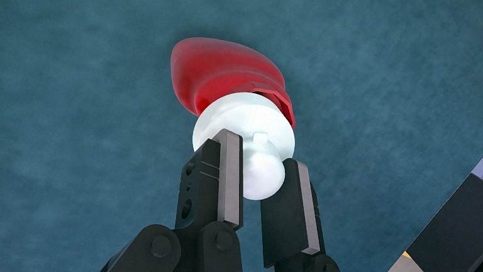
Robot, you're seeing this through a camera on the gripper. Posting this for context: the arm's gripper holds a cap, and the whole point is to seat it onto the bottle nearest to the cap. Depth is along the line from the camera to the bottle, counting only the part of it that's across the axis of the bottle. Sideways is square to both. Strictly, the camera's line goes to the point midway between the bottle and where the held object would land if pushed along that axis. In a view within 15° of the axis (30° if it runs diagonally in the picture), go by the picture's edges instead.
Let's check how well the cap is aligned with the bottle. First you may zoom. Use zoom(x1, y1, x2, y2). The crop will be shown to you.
zoom(150, 40, 340, 230)
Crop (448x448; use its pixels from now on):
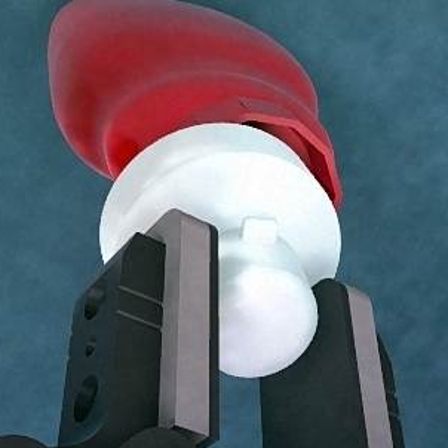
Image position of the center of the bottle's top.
[251, 204]
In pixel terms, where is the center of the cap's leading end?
[210, 226]
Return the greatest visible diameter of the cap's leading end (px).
222 px
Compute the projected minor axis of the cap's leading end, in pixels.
190 px
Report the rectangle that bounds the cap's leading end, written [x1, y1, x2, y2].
[100, 122, 316, 319]
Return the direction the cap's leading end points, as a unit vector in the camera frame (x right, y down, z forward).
[-0.23, -0.46, 0.86]
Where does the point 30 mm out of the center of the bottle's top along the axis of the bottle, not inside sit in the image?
[292, 269]
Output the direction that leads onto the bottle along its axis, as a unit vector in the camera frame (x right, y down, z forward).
[-0.18, -0.37, 0.91]
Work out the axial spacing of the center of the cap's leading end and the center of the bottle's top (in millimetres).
4.1 mm
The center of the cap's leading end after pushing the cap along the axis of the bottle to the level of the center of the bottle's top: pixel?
[206, 218]
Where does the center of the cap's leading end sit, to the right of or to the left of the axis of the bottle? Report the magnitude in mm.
Left, 8.9 mm
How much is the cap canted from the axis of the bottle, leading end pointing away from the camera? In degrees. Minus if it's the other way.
-7
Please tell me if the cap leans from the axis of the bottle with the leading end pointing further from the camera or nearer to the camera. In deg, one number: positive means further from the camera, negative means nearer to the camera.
-7
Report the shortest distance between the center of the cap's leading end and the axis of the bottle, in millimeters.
9.2 mm
